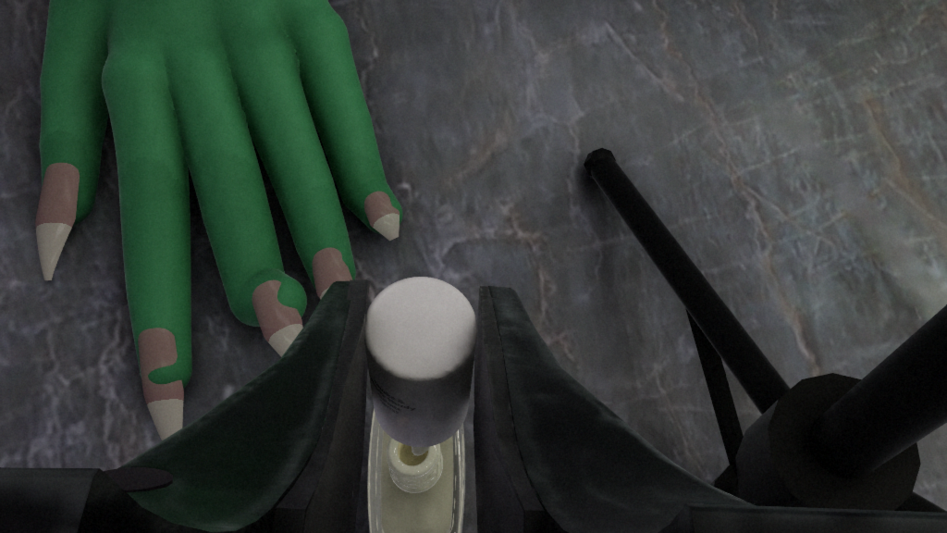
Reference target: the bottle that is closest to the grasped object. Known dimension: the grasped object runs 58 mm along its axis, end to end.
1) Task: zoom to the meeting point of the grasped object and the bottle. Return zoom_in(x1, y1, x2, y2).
zoom_in(350, 353, 530, 533)
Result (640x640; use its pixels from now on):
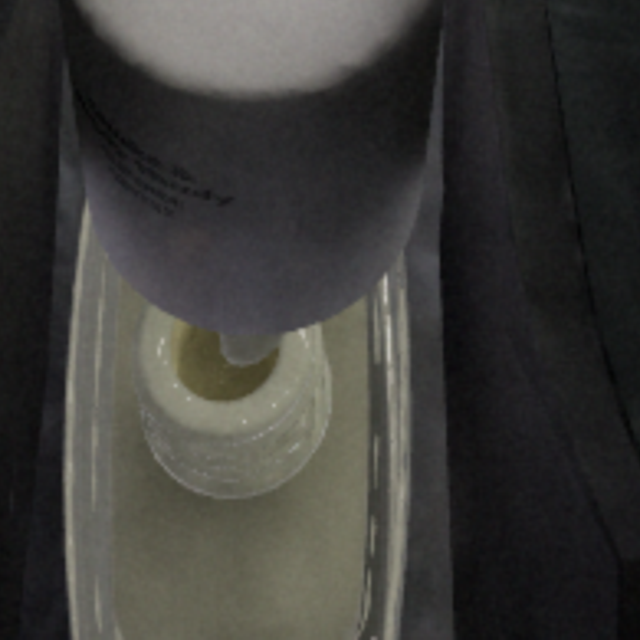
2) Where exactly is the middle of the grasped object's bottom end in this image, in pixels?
(255, 341)
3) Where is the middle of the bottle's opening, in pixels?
(225, 342)
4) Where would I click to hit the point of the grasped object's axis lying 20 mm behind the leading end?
(254, 221)
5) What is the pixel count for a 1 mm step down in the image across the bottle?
16.8
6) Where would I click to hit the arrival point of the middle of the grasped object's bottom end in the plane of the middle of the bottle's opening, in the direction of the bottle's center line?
(261, 429)
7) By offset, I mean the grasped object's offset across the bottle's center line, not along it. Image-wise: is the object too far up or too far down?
Too far down
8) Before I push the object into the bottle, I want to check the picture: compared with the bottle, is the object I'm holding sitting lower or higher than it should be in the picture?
lower
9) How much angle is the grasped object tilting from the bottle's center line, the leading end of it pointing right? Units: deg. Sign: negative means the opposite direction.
-1
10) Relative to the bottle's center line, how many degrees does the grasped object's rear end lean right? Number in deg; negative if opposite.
+1
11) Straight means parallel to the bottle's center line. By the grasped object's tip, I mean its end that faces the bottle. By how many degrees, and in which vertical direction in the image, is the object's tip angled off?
2° down
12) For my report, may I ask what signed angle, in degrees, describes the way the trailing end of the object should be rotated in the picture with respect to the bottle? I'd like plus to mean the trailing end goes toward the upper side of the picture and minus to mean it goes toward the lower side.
-2°
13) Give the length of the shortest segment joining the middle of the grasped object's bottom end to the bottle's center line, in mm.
5.6
